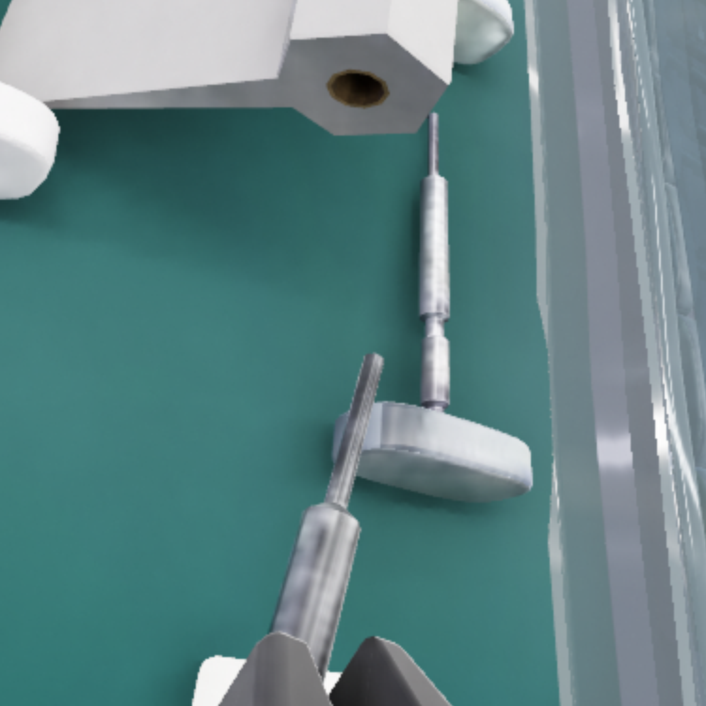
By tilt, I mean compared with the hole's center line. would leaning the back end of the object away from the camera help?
yes

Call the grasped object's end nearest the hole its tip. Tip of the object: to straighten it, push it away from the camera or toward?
Toward

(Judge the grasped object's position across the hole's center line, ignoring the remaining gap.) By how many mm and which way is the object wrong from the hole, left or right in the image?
6 mm right

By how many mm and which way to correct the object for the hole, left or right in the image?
6 mm left

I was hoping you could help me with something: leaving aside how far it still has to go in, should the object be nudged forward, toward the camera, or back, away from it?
forward

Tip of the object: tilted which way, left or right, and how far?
8° to the right

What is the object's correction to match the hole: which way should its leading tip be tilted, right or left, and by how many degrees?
Left, 8 degrees

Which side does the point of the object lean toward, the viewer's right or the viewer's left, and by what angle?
The viewer's right, 8°
